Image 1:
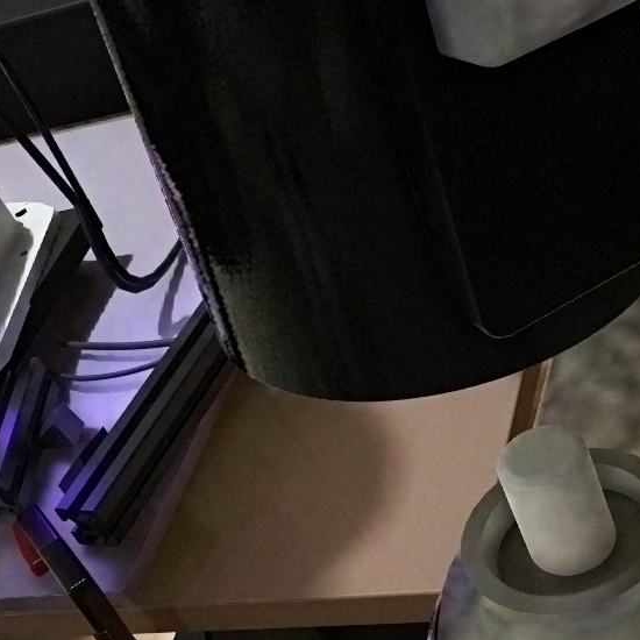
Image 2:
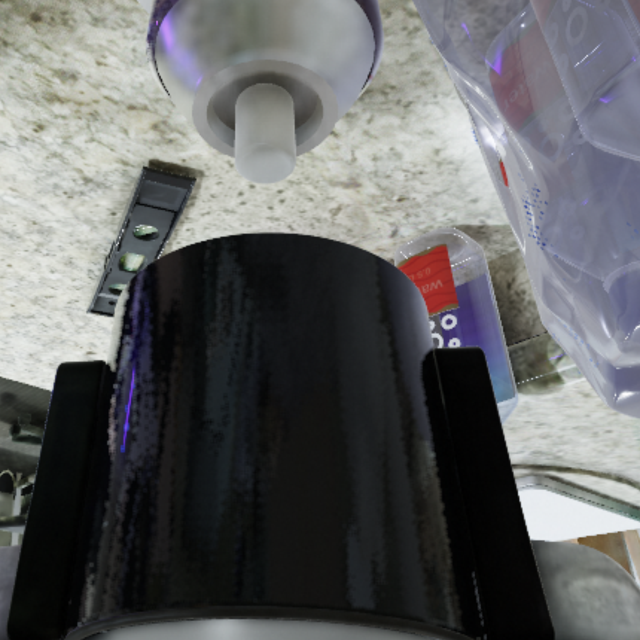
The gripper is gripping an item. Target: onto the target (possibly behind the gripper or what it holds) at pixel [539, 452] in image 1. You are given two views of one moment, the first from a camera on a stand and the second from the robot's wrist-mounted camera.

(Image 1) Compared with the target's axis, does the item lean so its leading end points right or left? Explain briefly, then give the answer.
Leading end at [438, 258]
10 mm back along its center line: [417, 179]
If it were straight, that would be at [408, 183]
The difference has a component of 9.5 px right
At about 9.39 px/mm, that's 9.5 / 9.39 = 1.0 mm
Its back end leans asin(1.0 / 10) = 6° that way, so its leading end points left
=> Left
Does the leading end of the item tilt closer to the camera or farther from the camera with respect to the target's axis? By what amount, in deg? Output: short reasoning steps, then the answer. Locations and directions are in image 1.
If it were straight, the item would be seen about 58° from end-on
It's seen about 61° from end-on
Its back end leans 61 - 58 = 3° farther from the camera, so its leading end points closer to the camera
=> Closer, 3°
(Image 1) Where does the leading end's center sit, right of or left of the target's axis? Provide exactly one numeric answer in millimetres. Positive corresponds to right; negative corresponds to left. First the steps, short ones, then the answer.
Leading end at [438, 258], target at [539, 452]
Gap along the axis ≈ 33.2 mm
Pushed straight on, it lands at [519, 466]
Its miss has a component of 23.5 px left
Scale that way ≈ 7.9 px/mm
Offset = 23.5 / 7.9 = 3.0 mm
=> -3.0
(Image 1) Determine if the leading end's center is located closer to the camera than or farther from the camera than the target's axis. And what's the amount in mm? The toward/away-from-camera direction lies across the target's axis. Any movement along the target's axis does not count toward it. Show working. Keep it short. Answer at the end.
Image 1: leading end at [438, 258], target at [539, 452]
Image 2: leading end at [269, 331], target at [265, 167]
Let g be the gap along the axis, d the offset away from image 1's camera, and s the offset to the right in image 1
s ≈ -3.0 mm
In image 1 it looks 24.2 mm out along the axis: 0.76 g + 0.66 d + 0.01 s = 24.2
In image 2 it looks 0.3 mm across the axis (right is positive): -0.95 d + 0.3 s = 0.3
Solving: g = 33.0 mm, d = -1.3 mm
=> Closer, 1.3 mm
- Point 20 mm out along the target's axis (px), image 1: [494, 332]
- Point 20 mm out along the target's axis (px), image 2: [266, 255]
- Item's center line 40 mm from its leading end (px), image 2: [271, 597]
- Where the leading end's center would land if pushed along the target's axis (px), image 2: [266, 178]
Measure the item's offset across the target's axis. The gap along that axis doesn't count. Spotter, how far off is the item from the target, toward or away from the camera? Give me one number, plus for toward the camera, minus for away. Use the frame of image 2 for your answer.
-3.2 mm
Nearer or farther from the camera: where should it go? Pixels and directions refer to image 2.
nearer
